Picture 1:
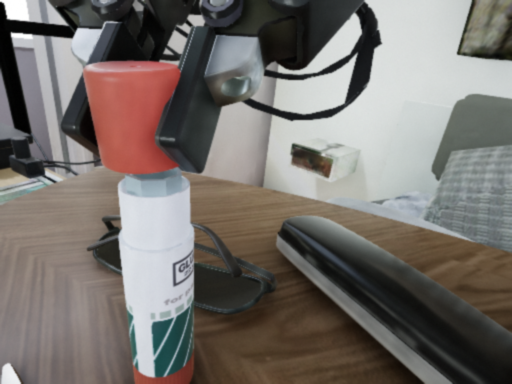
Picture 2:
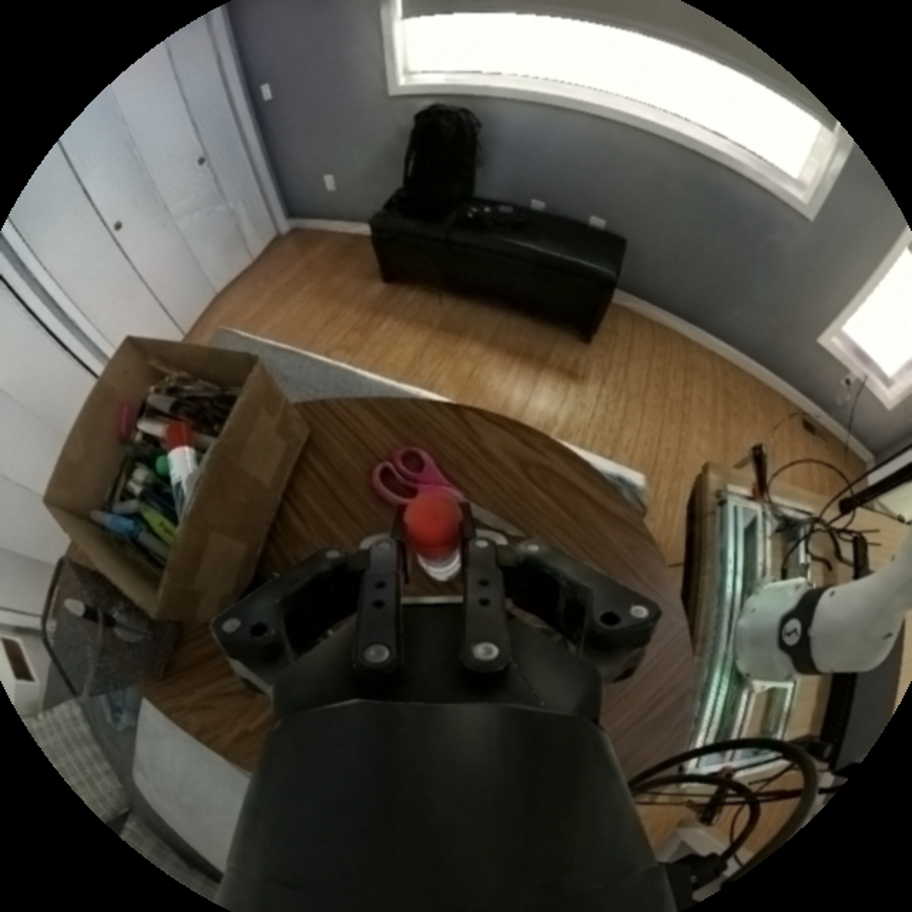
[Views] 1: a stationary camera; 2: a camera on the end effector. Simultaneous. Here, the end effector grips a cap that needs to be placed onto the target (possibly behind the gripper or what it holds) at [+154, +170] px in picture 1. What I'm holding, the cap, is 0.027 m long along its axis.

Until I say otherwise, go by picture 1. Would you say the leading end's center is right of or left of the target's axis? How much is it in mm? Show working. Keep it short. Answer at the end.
Leading end at [147, 156], target at [154, 170]
Gap along the axis ≈ 6.5 mm
Pushed straight on, it lands at [149, 175]
Its miss has a component of 5.5 px left
Scale that way ≈ 3.2 px/mm
Offset = 5.5 / 3.2 = 1.7 mm
Answer: 1.7 mm left
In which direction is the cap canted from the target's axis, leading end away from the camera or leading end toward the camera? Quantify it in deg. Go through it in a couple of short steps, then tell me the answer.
If it were straight, the cap would be seen about 73° from end-on
It's seen about 68° from end-on
Its top leans 73 - 68 = 5° toward the camera, so its leading end points away from the camera
Answer: 5 degrees away
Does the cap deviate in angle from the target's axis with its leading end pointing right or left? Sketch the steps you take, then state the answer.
Leading end at [147, 156]
20 mm back along its center line: [138, 90]
If it were straight, that would be at [143, 89]
The difference has a component of 5.0 px left
At about 3.75 px/mm, that's 5.0 / 3.75 = 1.3 mm
Its top leans asin(1.3 / 20) = 4° that way, so its leading end points right
Answer: right
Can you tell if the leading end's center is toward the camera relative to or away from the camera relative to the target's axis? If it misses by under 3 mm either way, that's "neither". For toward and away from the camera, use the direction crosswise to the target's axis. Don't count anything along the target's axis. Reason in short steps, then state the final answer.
Leading end at [147, 156], target at [154, 170]
Gap along the axis ≈ 6.5 mm
Pushed straight on, it lands at [149, 175]
Its miss has a component of 4.6 px toward the camera
Scale that way ≈ 1.06 px/mm
Offset = 4.6 / 1.06 = 4.3 mm
Answer: toward
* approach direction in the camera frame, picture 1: [-0.08, 0.91, 0.40]
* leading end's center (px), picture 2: [435, 534]
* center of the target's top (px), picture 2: [437, 545]
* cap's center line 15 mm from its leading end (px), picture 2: [434, 525]
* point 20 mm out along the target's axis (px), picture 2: [435, 538]
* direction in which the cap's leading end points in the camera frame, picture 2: [-0.02, 0.49, 0.87]
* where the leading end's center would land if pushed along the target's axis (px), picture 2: [435, 537]
